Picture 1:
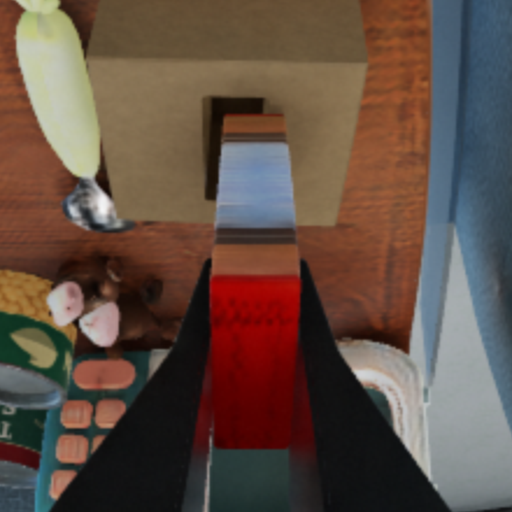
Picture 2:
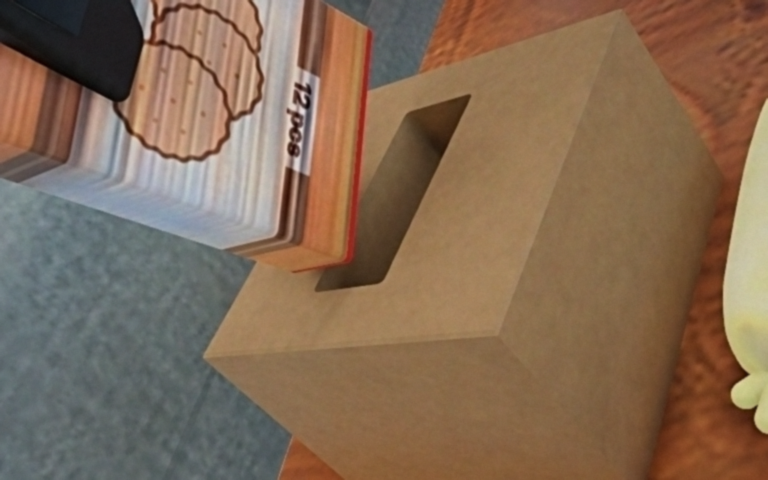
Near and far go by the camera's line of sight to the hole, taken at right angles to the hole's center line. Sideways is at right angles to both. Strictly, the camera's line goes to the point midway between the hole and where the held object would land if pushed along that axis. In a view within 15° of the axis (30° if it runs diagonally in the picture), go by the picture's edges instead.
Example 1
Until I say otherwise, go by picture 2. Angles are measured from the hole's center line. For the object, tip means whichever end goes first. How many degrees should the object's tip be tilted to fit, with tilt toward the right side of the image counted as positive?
-19°

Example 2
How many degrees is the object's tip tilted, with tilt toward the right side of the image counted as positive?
19°

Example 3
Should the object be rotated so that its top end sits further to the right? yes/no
yes

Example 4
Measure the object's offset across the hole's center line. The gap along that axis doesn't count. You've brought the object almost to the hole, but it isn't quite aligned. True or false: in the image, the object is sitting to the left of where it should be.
True

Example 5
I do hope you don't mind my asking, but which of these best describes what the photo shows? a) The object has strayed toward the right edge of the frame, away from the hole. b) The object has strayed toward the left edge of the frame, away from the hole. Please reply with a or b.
b

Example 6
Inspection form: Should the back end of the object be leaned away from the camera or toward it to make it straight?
The back end should be leaned 16° away from the camera.

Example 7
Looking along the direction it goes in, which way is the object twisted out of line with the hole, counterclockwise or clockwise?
It's twisted 2° counterclockwise out of line.

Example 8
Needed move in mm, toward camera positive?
4 mm

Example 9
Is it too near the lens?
No
